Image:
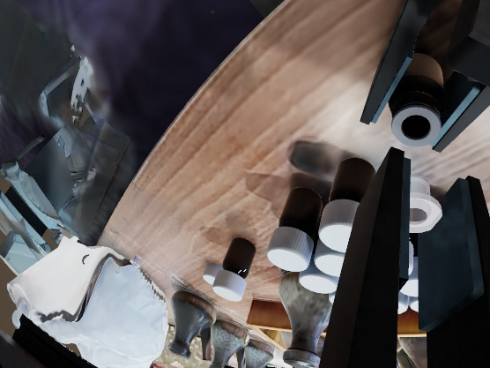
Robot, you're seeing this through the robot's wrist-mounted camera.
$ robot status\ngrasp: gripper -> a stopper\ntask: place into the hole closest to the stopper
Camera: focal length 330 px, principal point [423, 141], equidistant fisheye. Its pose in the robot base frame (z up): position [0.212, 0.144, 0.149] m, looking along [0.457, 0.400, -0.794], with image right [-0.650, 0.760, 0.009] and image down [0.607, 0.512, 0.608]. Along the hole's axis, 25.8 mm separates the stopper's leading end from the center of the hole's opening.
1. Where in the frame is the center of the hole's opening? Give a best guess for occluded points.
[416, 127]
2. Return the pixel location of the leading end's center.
[414, 187]
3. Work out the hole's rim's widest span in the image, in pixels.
29 px
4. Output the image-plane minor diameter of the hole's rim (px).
23 px
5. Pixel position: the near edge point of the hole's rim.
[416, 115]
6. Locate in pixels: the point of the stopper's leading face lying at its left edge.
[399, 187]
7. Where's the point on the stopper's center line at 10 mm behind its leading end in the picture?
[414, 210]
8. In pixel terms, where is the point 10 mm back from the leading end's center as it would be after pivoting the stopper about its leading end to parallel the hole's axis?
[414, 210]
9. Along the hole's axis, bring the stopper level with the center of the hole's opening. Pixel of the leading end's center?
[415, 140]
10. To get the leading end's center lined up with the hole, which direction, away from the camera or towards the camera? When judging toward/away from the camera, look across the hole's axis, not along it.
Towards
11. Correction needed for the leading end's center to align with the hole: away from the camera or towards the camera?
Towards
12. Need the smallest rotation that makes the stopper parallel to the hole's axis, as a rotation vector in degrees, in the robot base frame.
[0, 0, 0]
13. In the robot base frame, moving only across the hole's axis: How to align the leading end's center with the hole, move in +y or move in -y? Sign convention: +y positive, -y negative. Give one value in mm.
-3.6
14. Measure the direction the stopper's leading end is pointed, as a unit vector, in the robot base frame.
[0.00, 0.00, -1.00]
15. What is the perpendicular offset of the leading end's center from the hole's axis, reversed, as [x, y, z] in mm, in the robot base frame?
[-4.8, -3.6, 0.0]
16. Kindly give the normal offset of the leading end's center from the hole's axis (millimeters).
6.0 mm
